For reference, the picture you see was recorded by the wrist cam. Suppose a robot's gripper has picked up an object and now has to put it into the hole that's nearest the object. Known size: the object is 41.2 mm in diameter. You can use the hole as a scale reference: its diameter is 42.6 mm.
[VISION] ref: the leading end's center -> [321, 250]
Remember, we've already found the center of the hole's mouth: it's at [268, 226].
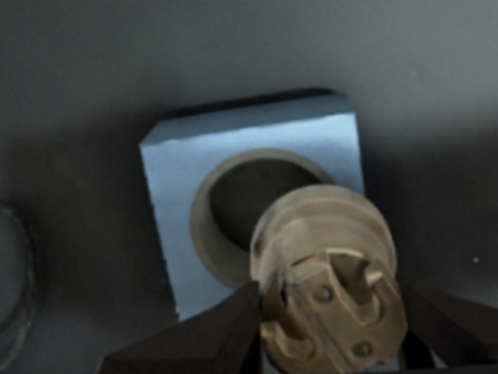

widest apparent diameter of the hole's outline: 140 px
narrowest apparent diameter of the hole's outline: 132 px
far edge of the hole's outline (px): [270, 290]
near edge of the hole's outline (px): [267, 157]
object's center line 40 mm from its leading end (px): [330, 323]
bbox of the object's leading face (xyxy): [251, 183, 391, 312]
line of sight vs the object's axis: 26°
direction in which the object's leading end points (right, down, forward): [0.00, -0.40, 0.91]
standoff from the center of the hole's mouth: 10.1 mm
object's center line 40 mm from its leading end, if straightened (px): [328, 316]
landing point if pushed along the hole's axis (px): [320, 237]
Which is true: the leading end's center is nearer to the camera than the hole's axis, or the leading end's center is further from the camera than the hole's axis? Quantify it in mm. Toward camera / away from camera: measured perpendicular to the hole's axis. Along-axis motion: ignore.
further, 3.8 mm
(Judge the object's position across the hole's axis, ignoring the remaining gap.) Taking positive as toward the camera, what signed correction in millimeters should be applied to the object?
+3.8 mm
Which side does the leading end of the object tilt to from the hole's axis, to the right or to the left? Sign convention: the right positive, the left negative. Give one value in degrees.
-1
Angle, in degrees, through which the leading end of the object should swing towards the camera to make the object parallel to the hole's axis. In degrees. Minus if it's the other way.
-3
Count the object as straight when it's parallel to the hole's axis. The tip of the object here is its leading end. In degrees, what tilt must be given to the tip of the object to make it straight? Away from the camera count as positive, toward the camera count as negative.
+3°
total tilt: 3°
